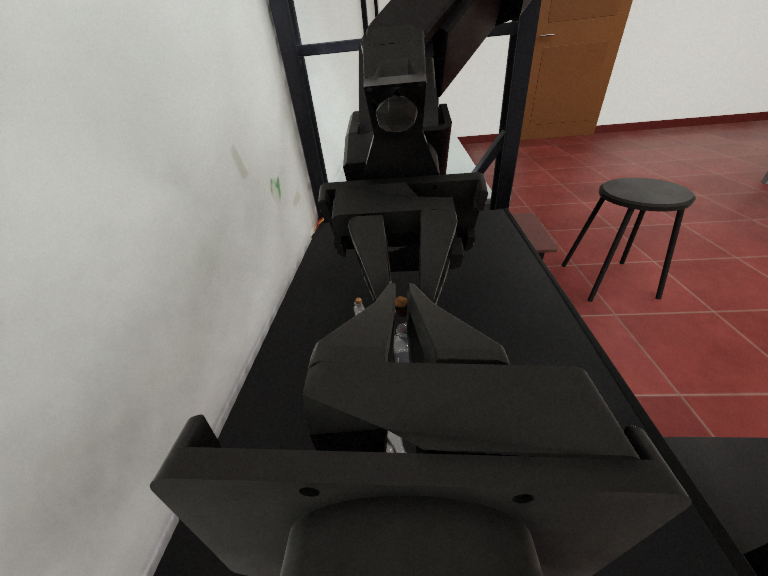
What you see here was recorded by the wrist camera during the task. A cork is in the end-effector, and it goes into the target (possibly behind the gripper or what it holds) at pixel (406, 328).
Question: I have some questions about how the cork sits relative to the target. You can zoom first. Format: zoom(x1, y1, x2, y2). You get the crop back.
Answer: zoom(350, 260, 450, 360)
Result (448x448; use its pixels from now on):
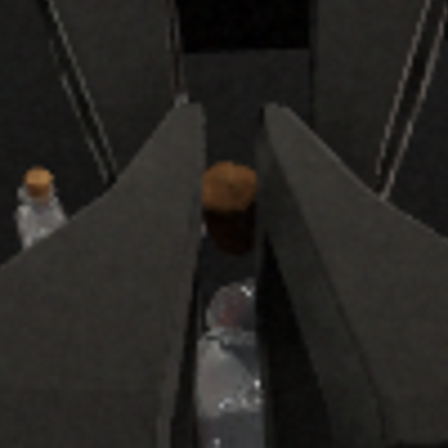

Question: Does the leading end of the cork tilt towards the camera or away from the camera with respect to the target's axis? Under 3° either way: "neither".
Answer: Away

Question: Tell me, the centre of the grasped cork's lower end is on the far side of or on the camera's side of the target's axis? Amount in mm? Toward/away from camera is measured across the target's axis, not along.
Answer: 5.3 mm to the far side

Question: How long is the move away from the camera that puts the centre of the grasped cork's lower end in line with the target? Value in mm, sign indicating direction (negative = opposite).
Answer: -5.3

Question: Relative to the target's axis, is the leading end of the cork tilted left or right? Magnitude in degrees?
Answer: 5° right

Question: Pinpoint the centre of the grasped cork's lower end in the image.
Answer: [237, 241]

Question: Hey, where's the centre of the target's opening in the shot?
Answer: [251, 309]

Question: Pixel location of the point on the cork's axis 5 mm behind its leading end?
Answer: [231, 213]

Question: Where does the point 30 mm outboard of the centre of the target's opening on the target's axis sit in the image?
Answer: [238, 101]

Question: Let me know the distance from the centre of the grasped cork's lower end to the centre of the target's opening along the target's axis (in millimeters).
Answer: 5.9

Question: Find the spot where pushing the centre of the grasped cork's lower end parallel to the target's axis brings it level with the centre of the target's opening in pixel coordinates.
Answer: [240, 278]

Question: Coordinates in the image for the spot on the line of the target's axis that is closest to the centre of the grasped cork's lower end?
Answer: [248, 271]
